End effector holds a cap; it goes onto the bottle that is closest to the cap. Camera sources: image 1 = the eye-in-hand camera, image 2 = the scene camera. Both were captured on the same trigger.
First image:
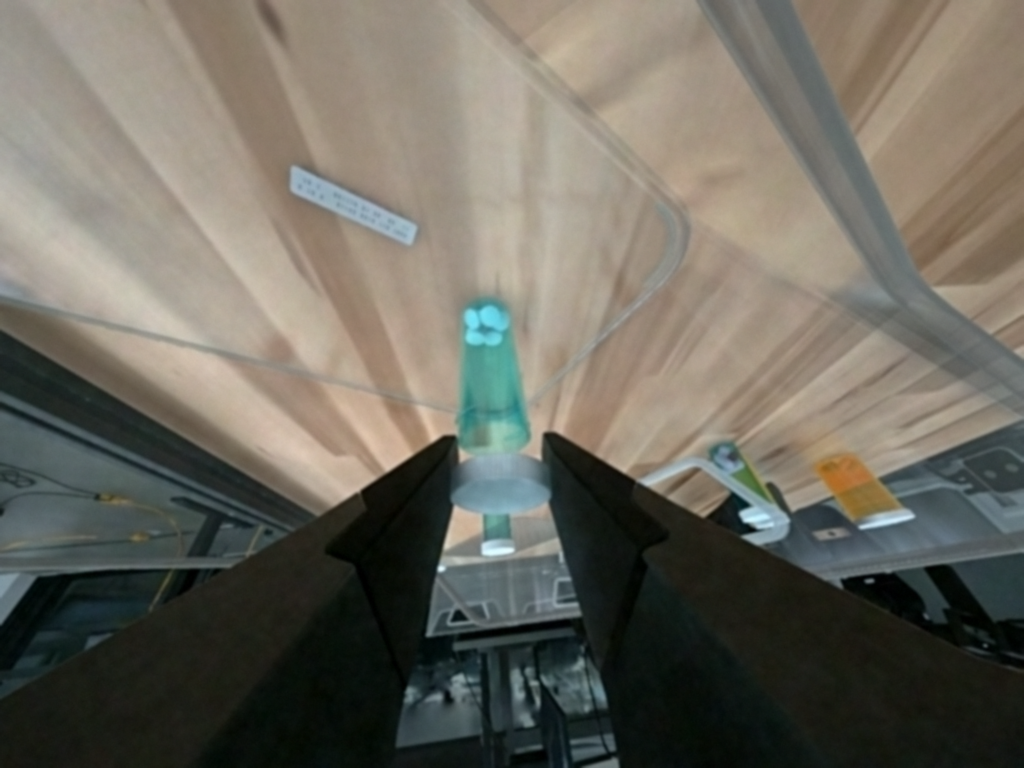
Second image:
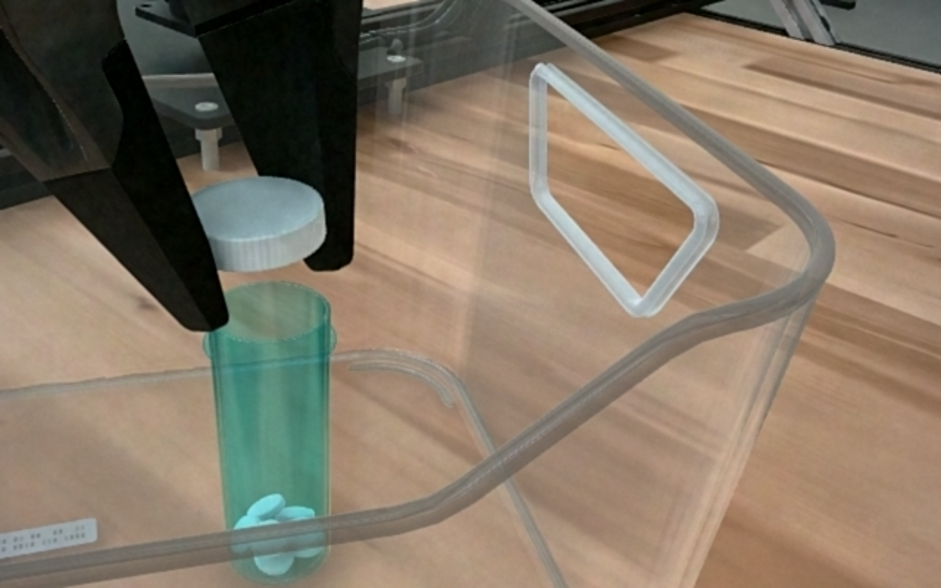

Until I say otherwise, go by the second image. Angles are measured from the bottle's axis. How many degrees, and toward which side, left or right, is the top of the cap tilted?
4 degrees, left
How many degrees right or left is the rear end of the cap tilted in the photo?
4° left.
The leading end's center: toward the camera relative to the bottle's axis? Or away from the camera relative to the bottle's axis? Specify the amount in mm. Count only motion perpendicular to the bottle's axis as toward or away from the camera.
4.4 mm away
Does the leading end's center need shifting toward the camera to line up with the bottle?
Yes
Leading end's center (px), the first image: [500, 474]
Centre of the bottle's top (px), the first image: [494, 441]
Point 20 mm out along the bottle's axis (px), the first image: [499, 507]
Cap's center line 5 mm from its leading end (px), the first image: [501, 492]
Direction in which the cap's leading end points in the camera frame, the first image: [-0.04, -0.76, 0.65]
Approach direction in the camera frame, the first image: [-0.10, -0.77, 0.62]
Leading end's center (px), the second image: [253, 237]
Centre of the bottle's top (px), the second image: [269, 309]
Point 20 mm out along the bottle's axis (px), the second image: [265, 212]
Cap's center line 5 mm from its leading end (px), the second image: [250, 213]
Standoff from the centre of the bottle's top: 12.9 mm
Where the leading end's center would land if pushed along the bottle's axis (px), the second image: [256, 298]
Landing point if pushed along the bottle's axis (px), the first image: [497, 433]
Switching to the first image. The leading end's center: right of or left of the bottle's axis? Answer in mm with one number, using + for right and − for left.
1.0
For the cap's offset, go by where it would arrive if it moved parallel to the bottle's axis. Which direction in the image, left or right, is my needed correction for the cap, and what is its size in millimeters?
Left, 1.0 mm
